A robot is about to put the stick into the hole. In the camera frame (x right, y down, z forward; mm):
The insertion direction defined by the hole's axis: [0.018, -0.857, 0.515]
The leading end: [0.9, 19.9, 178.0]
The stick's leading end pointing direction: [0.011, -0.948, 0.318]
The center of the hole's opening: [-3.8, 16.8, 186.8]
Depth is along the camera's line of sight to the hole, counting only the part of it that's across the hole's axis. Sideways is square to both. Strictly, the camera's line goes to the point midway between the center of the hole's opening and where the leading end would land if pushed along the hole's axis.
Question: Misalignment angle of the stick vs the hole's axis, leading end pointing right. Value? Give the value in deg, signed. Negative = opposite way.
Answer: -1
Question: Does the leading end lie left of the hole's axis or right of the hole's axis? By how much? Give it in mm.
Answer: right, 4.8 mm
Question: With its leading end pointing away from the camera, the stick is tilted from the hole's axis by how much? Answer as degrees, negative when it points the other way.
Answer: -12
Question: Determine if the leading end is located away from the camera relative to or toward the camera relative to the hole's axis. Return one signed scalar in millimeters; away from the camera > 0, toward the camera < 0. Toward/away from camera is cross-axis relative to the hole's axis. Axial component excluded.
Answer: -6.1
